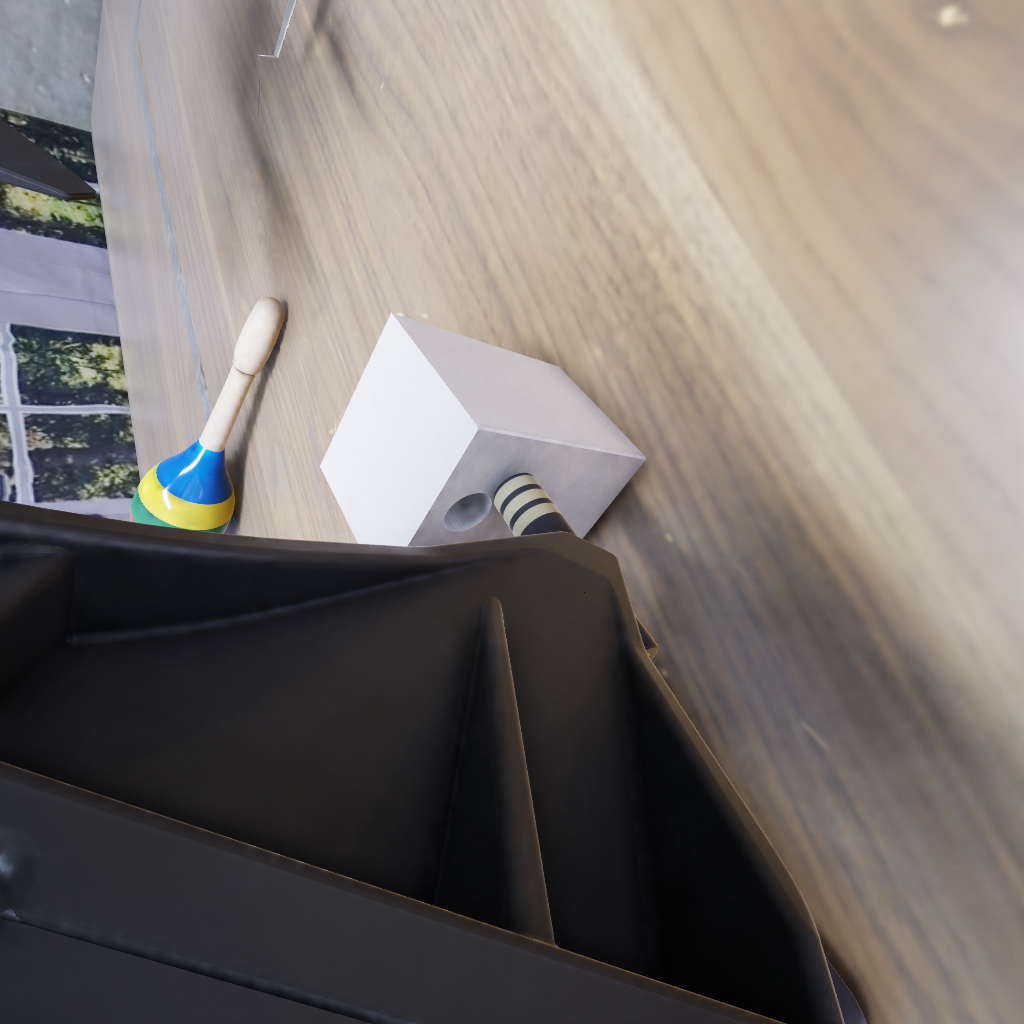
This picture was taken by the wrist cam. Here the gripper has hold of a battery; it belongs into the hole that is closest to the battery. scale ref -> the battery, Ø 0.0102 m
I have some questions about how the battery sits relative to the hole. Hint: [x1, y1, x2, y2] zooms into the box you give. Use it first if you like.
[370, 330, 610, 570]
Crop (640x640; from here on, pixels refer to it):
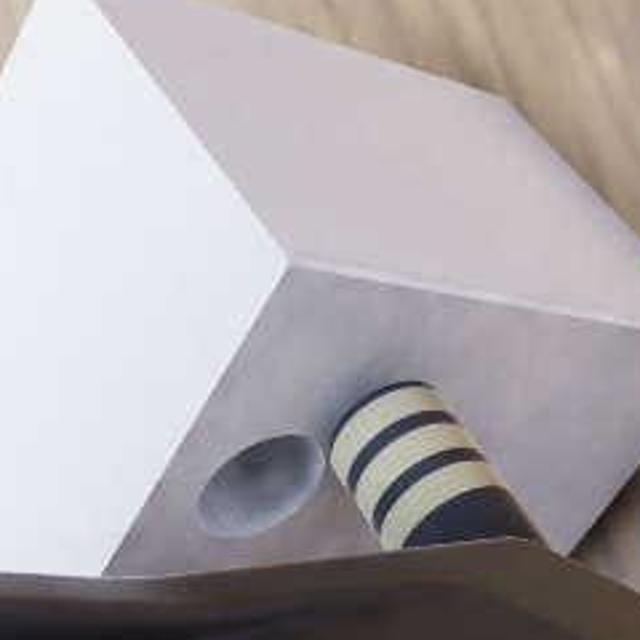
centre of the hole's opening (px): (261, 487)
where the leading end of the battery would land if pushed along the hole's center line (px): (370, 408)
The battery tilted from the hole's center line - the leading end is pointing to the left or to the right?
right
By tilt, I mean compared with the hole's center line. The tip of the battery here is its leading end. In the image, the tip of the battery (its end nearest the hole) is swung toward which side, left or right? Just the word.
right
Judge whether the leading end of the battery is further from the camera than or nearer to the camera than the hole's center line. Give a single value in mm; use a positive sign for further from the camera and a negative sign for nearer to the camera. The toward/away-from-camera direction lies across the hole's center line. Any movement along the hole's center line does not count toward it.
-0.4
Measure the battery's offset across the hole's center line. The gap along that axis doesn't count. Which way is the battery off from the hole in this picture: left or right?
right
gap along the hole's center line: 1.1 mm
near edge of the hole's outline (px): (235, 454)
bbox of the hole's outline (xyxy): [197, 435, 324, 538]
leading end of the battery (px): (377, 417)
